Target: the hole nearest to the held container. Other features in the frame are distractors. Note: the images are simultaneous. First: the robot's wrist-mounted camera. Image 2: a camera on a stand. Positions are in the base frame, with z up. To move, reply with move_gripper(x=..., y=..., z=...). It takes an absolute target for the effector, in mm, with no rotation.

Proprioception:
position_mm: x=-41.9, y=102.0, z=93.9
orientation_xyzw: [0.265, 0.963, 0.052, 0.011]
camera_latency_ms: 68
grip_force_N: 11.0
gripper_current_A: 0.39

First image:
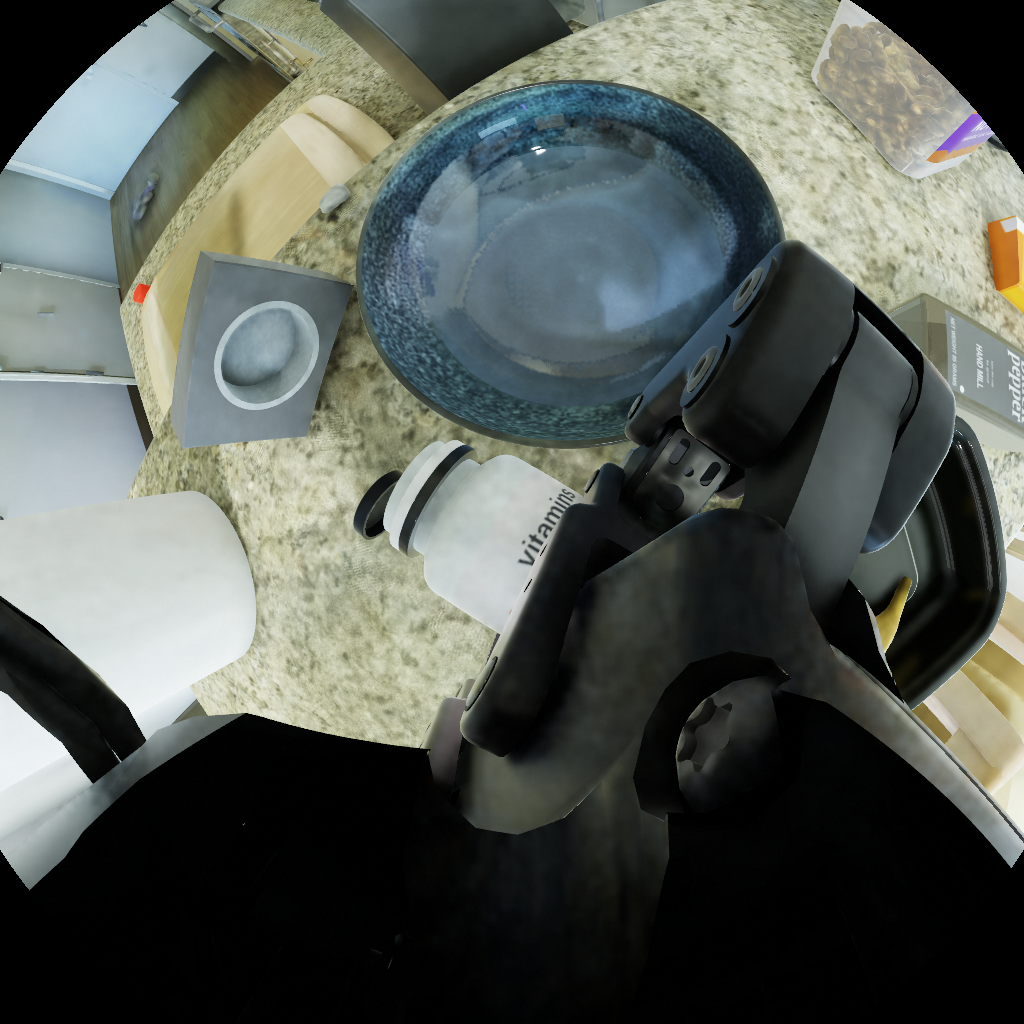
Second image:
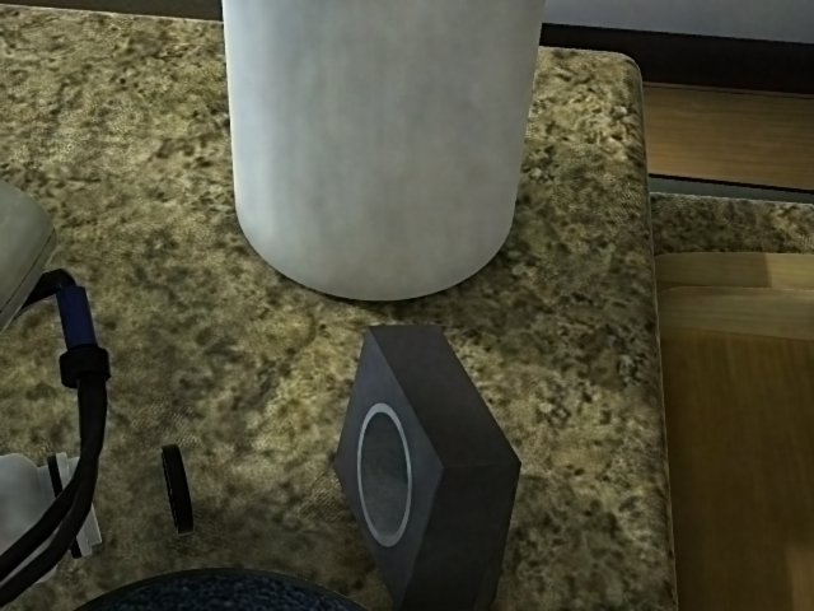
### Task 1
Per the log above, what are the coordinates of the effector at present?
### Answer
x=-41.9, y=102.0, z=93.9
